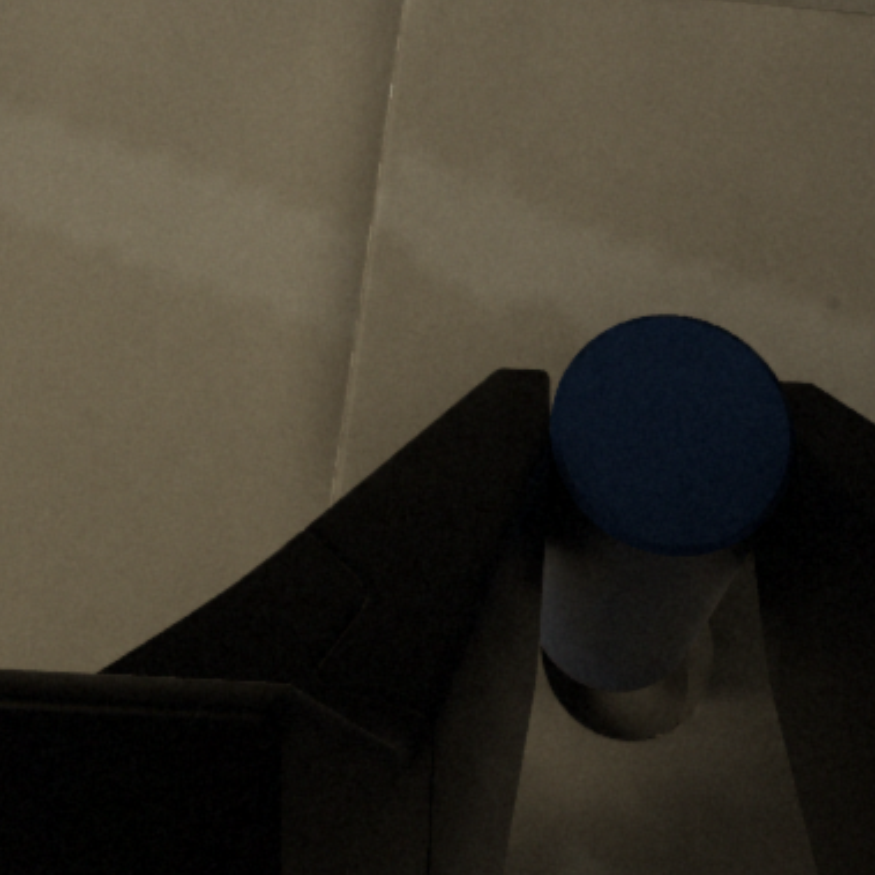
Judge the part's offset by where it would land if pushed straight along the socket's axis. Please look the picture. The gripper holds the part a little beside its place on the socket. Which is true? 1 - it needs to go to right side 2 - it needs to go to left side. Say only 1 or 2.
1

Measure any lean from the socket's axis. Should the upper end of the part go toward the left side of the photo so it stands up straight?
No

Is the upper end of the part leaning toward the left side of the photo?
Yes

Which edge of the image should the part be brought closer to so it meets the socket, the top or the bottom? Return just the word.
bottom

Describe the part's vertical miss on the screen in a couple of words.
Too far up

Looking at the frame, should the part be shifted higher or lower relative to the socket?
Lower
